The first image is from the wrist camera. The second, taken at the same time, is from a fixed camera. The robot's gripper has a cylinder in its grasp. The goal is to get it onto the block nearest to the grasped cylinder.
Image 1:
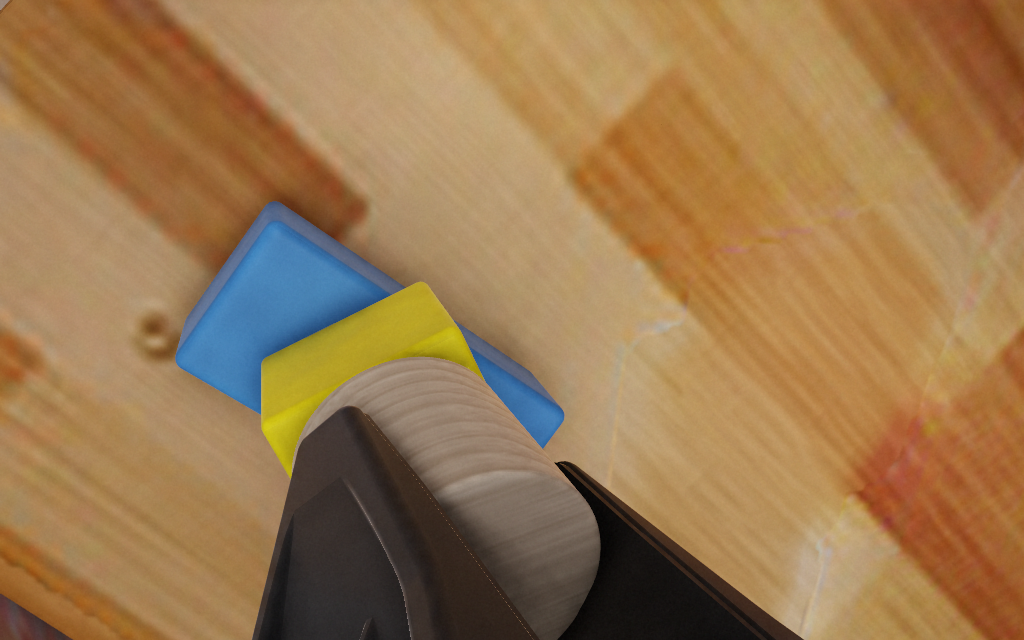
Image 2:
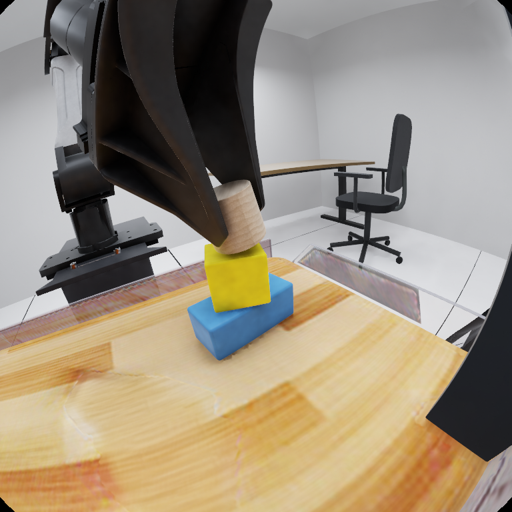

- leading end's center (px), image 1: [402, 455]
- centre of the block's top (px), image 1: [410, 470]
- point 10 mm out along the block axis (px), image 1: [420, 500]
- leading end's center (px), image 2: [240, 238]
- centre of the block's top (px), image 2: [232, 248]
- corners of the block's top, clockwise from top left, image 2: [203, 244], [255, 235], [267, 254], [203, 265]
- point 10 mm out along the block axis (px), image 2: [230, 231]
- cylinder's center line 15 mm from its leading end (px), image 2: [230, 214]
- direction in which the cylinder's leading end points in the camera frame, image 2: [0.30, 0.80, 0.51]
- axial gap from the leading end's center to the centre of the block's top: 5 mm
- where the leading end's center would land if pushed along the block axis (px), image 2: [241, 247]
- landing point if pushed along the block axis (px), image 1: [397, 441]
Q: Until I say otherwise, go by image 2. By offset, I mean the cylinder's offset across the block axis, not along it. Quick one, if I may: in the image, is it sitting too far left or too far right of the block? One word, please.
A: right
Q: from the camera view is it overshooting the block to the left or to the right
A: to the right
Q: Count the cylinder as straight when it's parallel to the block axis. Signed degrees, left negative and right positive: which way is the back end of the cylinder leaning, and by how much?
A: -13°
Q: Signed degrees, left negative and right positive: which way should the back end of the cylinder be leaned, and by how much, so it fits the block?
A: +13°
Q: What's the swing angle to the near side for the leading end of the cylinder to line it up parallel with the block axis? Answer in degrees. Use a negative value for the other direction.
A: 6
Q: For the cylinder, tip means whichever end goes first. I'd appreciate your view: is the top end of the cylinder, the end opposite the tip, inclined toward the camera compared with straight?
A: Yes
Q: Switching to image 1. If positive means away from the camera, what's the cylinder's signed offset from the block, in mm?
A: -5 mm
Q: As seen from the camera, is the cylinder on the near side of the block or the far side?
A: near
